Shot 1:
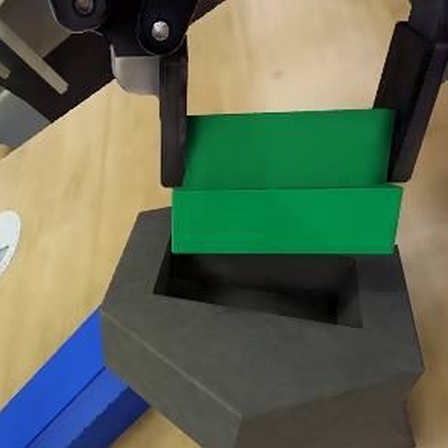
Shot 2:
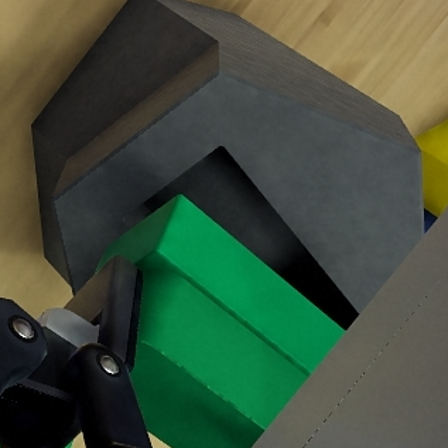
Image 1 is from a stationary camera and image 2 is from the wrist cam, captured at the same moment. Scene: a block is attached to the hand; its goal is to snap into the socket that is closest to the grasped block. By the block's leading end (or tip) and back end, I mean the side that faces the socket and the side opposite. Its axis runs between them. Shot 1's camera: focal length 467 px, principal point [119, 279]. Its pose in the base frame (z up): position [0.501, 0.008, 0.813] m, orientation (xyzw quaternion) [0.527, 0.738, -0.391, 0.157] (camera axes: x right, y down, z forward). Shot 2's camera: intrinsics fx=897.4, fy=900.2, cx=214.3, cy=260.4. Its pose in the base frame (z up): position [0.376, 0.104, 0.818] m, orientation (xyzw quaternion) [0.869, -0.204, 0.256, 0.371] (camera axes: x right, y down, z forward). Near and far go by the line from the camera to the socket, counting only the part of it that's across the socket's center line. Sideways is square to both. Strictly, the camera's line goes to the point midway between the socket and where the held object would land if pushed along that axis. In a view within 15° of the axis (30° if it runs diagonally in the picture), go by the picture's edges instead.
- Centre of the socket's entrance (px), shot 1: [256, 275]
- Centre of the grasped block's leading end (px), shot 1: [270, 240]
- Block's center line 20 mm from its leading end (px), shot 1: [275, 178]
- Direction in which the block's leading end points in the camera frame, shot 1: [0.04, 0.94, 0.33]
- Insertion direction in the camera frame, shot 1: [0.04, 0.72, 0.70]
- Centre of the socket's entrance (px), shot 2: [246, 272]
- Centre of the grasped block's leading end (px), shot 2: [234, 295]
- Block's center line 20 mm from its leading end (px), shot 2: [214, 355]
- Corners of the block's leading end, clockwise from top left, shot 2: [106, 246], [180, 192], [362, 344], [279, 381]
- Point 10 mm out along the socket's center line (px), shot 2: [248, 289]
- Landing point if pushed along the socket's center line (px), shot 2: [233, 271]
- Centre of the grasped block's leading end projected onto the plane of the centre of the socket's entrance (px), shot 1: [263, 270]
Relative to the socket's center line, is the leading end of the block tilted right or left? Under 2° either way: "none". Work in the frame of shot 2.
Right
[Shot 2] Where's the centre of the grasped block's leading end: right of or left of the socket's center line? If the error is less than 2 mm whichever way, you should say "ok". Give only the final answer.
Left
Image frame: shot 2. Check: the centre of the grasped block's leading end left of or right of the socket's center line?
Left
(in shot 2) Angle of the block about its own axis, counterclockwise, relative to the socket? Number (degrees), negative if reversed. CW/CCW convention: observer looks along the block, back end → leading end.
8.3
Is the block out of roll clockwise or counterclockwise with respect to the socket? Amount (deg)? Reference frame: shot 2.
8.3° counterclockwise
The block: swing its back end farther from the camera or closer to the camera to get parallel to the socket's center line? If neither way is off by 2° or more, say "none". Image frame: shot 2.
Closer
